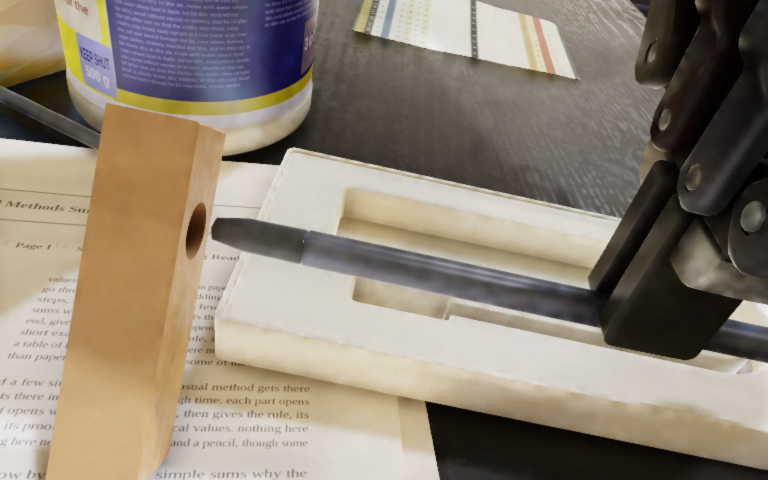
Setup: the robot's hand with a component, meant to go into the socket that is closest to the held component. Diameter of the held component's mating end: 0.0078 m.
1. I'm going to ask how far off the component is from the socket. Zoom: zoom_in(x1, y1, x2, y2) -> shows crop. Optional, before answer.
zoom_in(170, 120, 360, 310)
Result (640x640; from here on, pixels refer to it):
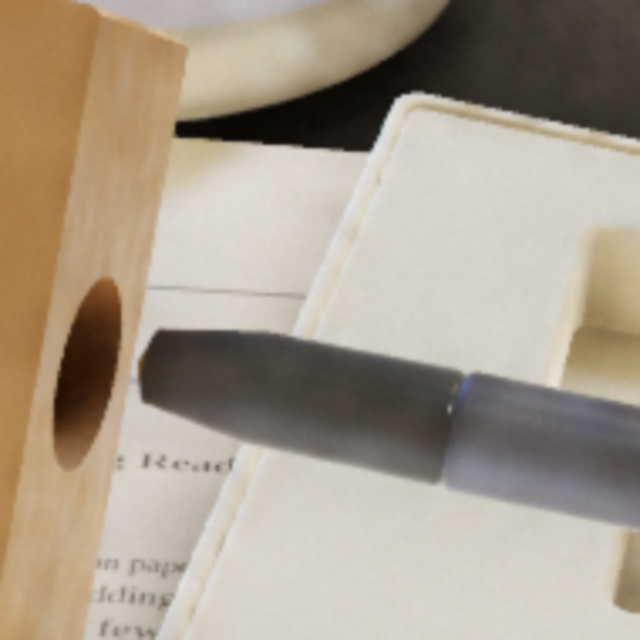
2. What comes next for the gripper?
It's lined up and straight, so guide it straight in.
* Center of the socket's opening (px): (88, 374)
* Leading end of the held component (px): (137, 362)
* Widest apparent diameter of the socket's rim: 199 px
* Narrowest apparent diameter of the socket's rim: 56 px
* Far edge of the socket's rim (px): (114, 379)
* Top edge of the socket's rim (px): (109, 276)
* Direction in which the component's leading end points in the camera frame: [-0.98, -0.21, -0.05]
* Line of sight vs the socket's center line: 74°
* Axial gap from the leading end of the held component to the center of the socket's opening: 3.2 mm
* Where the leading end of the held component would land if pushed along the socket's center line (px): (89, 353)
